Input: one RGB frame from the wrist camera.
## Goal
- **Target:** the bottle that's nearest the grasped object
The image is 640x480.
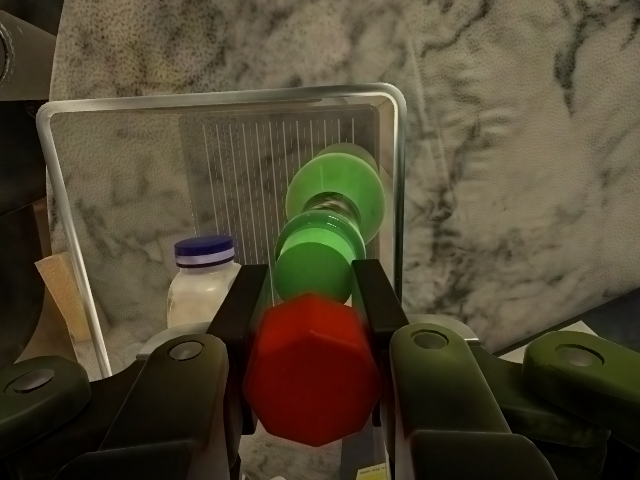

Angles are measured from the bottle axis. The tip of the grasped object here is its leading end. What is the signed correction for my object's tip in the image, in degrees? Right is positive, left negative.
7°

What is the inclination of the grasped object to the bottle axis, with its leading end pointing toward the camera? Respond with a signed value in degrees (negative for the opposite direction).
-2

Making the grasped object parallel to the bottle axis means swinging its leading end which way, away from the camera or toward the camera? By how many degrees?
Toward, 2°

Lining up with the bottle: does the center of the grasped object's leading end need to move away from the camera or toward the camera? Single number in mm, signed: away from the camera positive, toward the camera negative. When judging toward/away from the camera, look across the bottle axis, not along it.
-1.5

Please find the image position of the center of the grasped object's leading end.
(312, 348)

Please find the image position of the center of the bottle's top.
(312, 280)

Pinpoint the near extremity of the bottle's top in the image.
(322, 242)

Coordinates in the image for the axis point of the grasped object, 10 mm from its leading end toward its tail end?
(312, 381)

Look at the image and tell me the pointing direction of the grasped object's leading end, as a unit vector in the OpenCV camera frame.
[-0.02, -0.30, 0.95]

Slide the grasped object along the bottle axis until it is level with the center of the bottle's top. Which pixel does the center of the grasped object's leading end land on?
(325, 288)

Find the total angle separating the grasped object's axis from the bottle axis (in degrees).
8°
